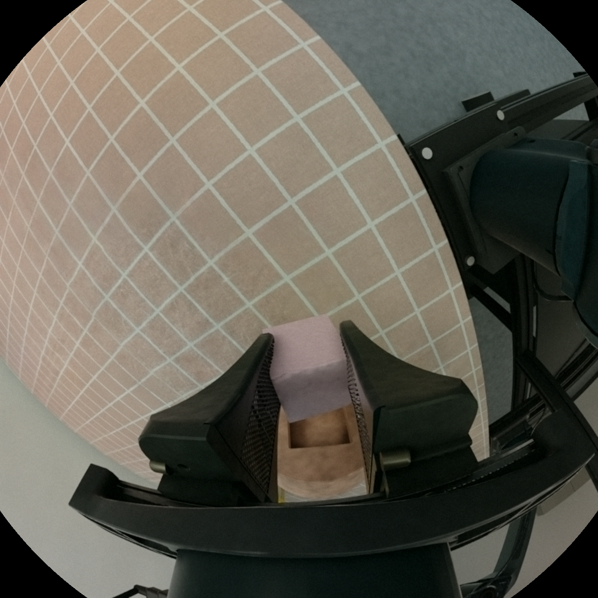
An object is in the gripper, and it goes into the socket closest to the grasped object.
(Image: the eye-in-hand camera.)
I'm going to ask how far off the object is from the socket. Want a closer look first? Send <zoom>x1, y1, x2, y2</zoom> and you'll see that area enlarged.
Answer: <zoom>260, 320, 420, 480</zoom>
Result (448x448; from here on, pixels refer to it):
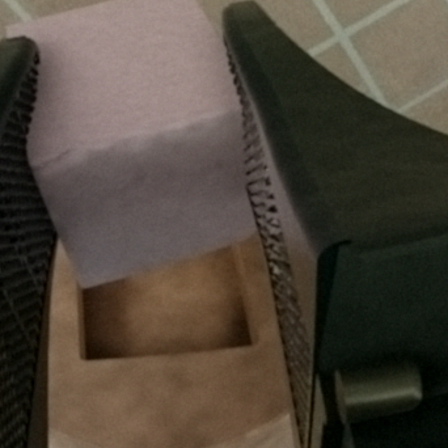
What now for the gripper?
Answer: Swing the object's back end 6 deg to the right, pivoting on its leading end. Roll it 10 deg clockwise, as seen from its back end. Then push it straight in.
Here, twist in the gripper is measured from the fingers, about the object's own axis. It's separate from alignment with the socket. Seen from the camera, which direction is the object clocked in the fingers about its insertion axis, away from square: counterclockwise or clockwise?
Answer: counterclockwise
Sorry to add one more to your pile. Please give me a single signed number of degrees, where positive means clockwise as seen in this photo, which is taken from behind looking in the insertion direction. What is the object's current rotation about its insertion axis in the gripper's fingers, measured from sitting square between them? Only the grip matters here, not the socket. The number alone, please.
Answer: -11
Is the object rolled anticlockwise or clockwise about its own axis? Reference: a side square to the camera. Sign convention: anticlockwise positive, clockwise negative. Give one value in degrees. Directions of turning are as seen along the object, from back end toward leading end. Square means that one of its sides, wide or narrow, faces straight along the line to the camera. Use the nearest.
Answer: +3
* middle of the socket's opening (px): (159, 279)
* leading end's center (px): (150, 192)
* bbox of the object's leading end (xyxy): [46, 108, 274, 293]
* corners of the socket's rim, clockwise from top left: (74, 219), (233, 205), (260, 344), (72, 361)
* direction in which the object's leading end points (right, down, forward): [0.20, 0.87, 0.45]
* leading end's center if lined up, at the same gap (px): (151, 193)
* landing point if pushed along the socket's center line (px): (158, 279)
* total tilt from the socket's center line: 6 deg
